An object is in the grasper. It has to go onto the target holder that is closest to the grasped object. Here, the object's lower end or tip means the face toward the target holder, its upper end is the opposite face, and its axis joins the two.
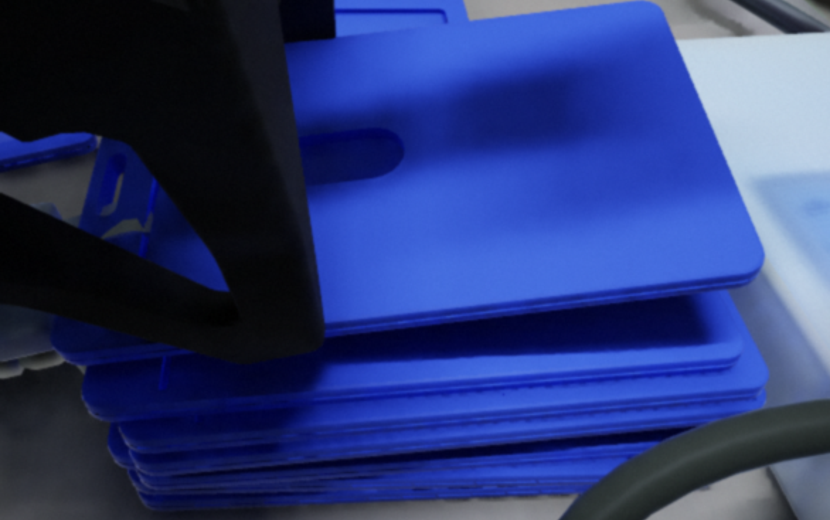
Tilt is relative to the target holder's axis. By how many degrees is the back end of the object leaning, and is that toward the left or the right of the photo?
8°, toward the left.
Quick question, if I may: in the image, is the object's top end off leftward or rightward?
It is off 8° leftward.
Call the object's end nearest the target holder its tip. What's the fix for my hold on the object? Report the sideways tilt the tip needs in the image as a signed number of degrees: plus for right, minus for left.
-8°
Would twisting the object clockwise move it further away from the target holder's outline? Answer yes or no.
Yes
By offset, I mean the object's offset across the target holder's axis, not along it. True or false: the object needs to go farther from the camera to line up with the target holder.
False
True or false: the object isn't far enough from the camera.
False
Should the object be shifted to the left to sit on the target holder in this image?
No
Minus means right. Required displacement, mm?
-2.9 mm
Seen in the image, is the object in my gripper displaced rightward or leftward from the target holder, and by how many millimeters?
Leftward, 2.9 mm
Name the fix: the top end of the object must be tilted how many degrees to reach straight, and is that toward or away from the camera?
8 degrees away from the camera
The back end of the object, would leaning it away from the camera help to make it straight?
Yes
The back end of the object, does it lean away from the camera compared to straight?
No
